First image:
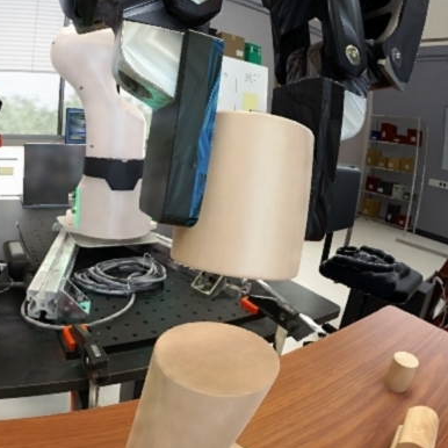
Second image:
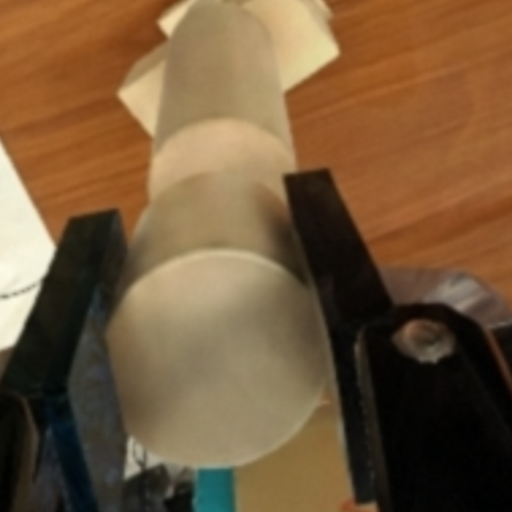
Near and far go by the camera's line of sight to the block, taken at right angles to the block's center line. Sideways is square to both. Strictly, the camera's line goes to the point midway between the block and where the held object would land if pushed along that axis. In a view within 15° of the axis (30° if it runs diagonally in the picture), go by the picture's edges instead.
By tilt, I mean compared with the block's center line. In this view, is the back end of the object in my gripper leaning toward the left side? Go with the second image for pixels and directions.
No
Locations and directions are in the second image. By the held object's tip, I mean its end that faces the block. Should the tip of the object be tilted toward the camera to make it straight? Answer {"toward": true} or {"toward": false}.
{"toward": true}
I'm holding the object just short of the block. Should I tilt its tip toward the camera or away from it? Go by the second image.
Toward the camera.
